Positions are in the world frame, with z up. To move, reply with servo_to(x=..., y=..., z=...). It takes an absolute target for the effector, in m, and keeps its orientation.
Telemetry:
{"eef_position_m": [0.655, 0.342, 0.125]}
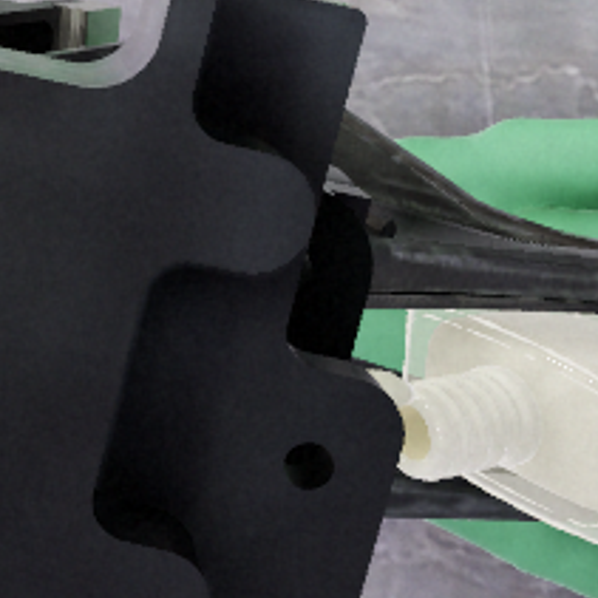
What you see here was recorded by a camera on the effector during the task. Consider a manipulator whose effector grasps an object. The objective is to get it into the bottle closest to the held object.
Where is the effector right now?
[0.655, 0.342, 0.125]
